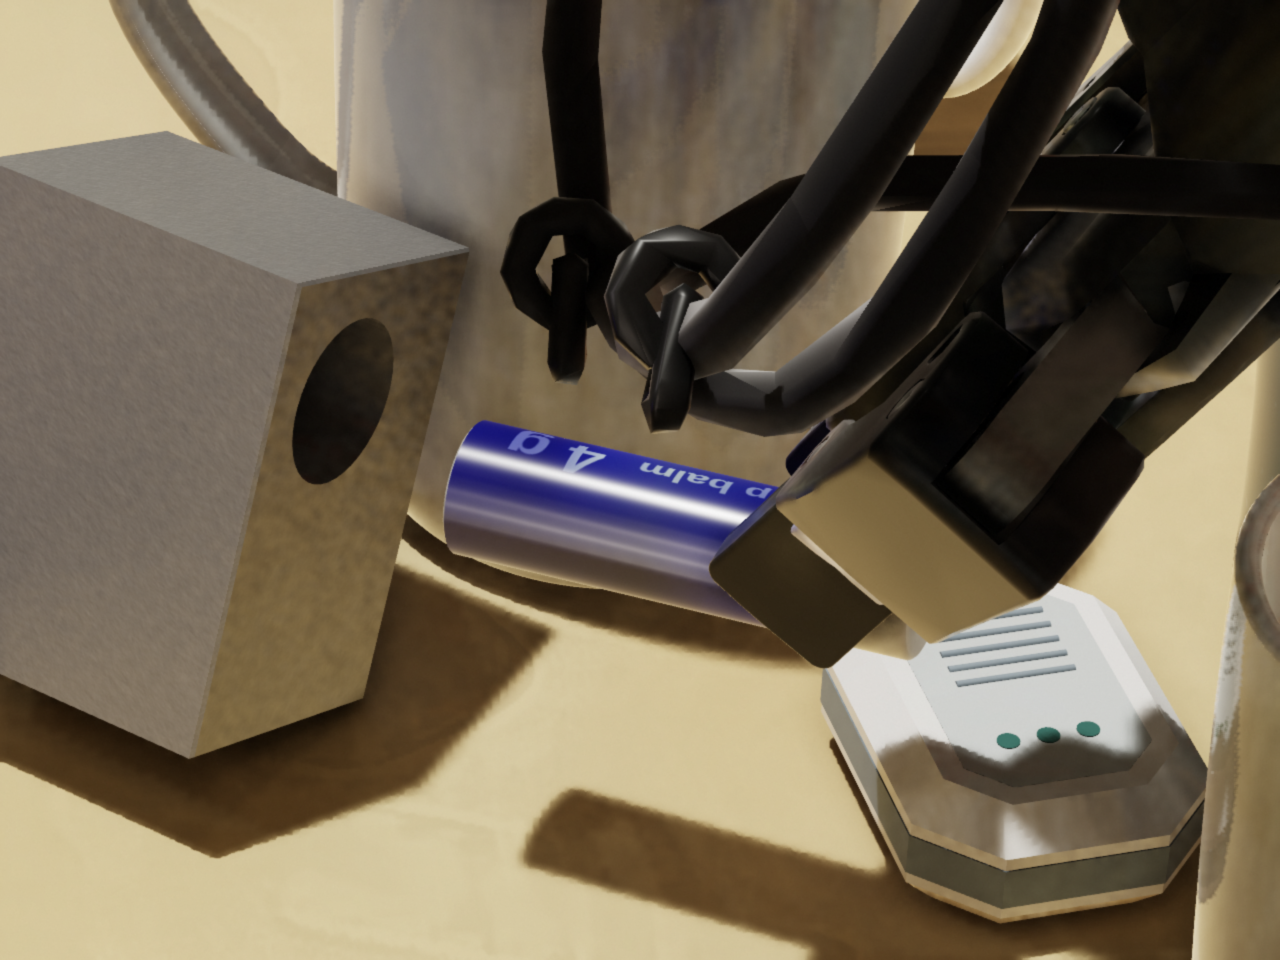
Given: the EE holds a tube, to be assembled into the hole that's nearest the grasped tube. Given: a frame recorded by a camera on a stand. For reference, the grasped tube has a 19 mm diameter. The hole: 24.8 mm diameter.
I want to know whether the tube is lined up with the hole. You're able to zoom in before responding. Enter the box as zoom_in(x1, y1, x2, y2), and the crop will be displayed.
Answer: zoom_in(180, 80, 880, 780)
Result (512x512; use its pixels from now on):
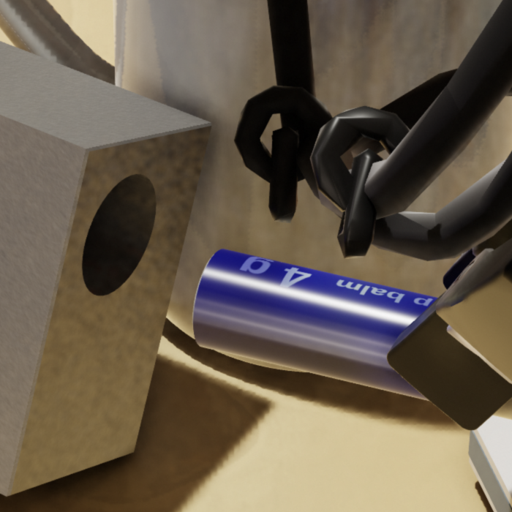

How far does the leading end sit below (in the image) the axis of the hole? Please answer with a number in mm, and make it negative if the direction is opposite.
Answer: 4.4

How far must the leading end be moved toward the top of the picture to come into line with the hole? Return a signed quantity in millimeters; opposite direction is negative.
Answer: 4.4

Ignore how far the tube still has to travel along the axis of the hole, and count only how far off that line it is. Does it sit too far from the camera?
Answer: No.

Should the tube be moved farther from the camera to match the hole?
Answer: Yes

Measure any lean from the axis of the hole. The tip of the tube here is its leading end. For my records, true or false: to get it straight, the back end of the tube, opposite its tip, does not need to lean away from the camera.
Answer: True

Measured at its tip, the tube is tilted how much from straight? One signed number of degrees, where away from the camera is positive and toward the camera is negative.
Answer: -7°

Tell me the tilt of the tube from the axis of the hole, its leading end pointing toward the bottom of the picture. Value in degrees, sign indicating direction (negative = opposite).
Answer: 9

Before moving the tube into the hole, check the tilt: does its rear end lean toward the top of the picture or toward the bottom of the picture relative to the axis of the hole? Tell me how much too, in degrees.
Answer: 9° up
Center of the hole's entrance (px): (119, 235)
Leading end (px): (210, 297)
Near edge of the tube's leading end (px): (195, 290)
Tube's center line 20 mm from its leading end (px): (308, 320)
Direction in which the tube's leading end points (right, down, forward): [-0.93, -0.21, 0.30]
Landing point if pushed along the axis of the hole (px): (103, 253)
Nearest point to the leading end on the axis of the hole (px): (226, 278)
